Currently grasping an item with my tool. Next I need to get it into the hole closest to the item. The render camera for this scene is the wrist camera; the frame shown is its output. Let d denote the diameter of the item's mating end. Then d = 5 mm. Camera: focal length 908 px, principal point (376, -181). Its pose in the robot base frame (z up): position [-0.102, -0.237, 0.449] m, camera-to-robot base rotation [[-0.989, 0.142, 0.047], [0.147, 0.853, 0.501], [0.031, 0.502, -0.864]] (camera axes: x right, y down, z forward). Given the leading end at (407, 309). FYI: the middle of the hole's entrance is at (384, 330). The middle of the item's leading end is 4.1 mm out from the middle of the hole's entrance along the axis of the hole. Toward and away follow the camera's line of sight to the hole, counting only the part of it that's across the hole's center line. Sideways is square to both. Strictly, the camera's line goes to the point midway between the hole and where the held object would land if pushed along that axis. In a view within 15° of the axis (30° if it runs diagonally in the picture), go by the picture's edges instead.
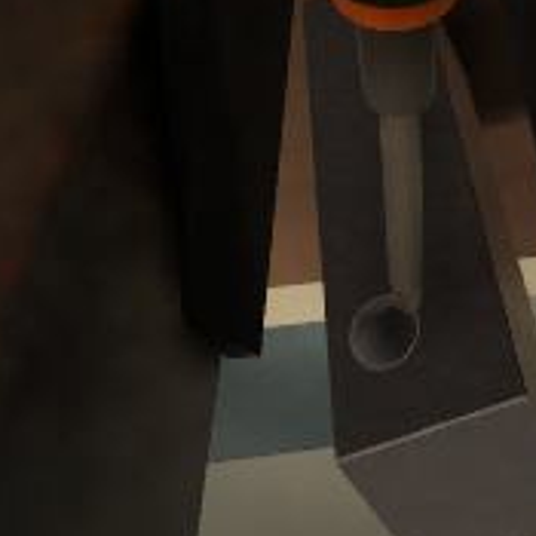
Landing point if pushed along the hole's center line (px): (416, 324)
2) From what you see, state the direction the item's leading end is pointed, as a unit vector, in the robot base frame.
[0.11, 0.99, -0.02]
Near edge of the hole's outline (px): (401, 358)
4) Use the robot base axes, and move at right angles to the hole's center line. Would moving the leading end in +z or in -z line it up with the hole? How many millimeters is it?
0.2 mm -z
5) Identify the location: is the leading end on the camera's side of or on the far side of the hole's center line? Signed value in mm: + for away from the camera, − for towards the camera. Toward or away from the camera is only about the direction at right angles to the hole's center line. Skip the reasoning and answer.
-2.5
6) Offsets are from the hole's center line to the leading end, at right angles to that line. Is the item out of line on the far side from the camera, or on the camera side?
On the camera side, 2.5 mm.
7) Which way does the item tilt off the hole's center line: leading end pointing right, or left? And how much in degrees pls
15° left
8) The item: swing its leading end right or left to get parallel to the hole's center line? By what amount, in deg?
15° right
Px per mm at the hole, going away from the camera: 6.0
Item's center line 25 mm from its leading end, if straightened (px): (346, 208)
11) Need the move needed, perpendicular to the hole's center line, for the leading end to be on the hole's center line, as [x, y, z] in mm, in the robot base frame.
[5.0, 1.0, -0.2]
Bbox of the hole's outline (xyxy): [352, 297, 416, 366]
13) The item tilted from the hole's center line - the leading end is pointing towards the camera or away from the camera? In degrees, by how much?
10° away
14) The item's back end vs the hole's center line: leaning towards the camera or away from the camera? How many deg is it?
10° towards
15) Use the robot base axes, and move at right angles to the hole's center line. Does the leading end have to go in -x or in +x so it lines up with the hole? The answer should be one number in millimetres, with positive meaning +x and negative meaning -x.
5.0
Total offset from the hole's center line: 5.1 mm
